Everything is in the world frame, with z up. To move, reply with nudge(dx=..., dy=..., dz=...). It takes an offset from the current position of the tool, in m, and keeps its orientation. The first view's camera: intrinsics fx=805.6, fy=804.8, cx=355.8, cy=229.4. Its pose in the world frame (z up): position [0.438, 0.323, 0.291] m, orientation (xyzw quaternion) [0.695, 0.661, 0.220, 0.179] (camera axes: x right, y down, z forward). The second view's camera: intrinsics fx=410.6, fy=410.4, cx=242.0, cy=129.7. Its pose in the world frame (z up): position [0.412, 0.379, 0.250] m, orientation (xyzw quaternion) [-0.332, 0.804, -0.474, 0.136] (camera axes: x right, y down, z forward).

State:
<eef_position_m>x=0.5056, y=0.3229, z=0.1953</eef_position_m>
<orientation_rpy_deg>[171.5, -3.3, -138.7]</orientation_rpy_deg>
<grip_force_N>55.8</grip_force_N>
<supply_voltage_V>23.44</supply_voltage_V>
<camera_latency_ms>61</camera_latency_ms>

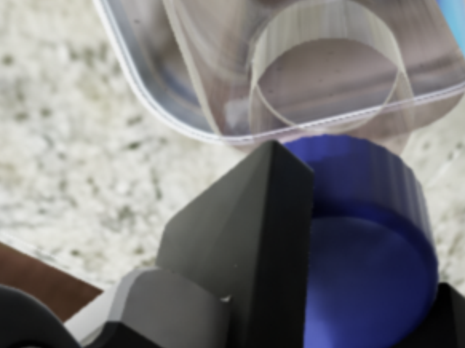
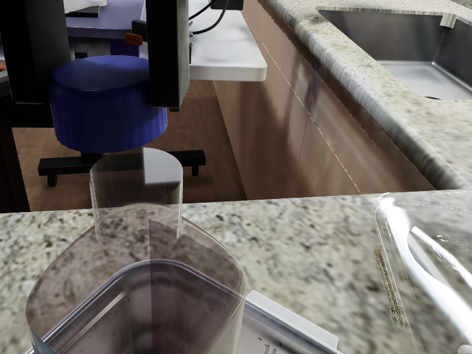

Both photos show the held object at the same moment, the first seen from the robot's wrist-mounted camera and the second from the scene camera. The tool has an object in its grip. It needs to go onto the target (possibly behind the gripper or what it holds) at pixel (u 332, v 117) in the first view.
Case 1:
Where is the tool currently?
x=0.5056, y=0.3229, z=0.1953
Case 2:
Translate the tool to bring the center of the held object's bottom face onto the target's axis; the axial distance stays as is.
nudge(dx=-0.0133, dy=0.0017, dz=0.0000)
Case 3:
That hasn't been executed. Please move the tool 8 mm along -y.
nudge(dx=0.0000, dy=-0.0080, dz=0.0000)
